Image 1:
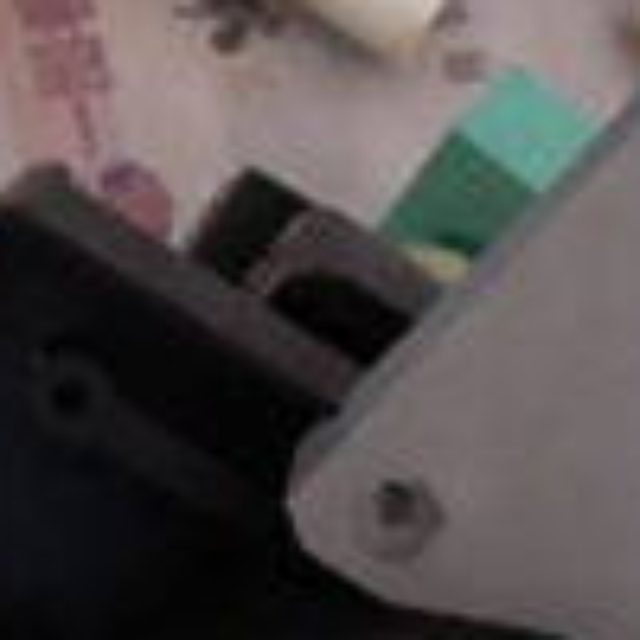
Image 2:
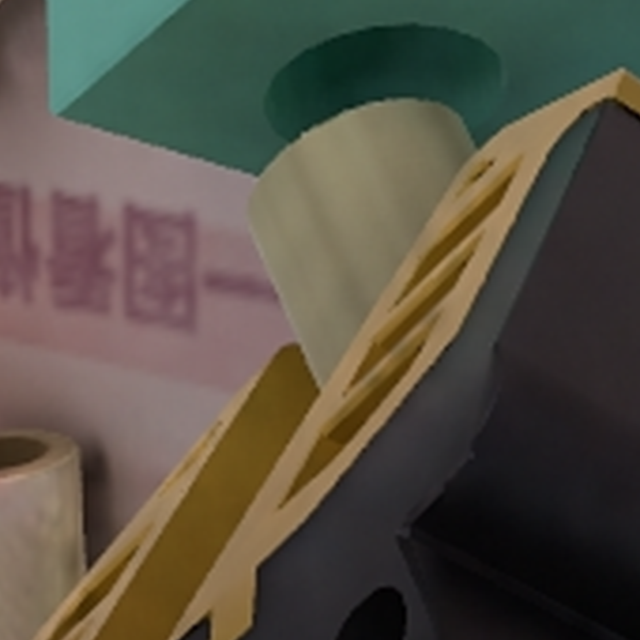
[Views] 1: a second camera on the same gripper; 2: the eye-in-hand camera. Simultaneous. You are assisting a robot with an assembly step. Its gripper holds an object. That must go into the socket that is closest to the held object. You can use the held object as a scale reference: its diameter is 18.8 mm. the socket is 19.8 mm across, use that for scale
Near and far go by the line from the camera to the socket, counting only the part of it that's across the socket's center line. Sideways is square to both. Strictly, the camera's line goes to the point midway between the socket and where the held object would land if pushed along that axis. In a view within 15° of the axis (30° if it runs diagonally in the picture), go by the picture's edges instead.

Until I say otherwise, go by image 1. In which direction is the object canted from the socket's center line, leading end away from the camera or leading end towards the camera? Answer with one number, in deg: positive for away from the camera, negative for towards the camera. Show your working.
Leading end at (435, 292)
10 mm back along its center line: (416, 341)
If it were straight, that would be at (411, 325)
The difference has a component of 11.7 px away from the camera
At about 5.85 px/mm, that's 11.7 / 5.85 = 2.0 mm
Its tail end leans asin(2.0 / 10) = 12° that way, so its leading end points towards the camera
Final answer: -12

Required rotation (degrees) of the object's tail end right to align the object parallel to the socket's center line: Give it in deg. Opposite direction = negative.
-11

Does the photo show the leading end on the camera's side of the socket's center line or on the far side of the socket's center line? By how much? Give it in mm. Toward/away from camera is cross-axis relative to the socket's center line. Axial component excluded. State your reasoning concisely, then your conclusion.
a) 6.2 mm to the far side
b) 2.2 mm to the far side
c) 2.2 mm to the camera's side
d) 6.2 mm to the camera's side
Image 1: leading end at (435, 292), socket at (456, 292)
Image 2: leading end at (355, 172), socket at (386, 94)
Let g be the gap along the axis, d the offset away from image 1's camera, and s the offset to the right in image 1
s ≈ -2.6 mm
In image 1 it looks 1.7 mm out along the axis: 0.55 g + 0.83 d + 0.01 s = 1.7
In image 2 it looks 5.7 mm out along the axis: 0.84 g + 0.35 d - 0.41 s = 5.7
Solving: g = 6.4 mm, d = -2.2 mm
Final answer: c

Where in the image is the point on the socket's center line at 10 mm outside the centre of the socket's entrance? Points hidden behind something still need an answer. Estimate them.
(434, 324)

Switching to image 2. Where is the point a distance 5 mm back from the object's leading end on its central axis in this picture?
(379, 222)

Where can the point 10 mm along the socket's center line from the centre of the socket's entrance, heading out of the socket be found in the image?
(401, 202)

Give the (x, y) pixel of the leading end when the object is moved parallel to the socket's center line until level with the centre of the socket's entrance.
(347, 104)

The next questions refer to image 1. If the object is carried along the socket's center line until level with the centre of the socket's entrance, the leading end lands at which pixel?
(449, 273)

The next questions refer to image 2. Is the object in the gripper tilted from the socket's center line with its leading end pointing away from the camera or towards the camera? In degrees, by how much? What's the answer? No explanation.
away, 1 degree
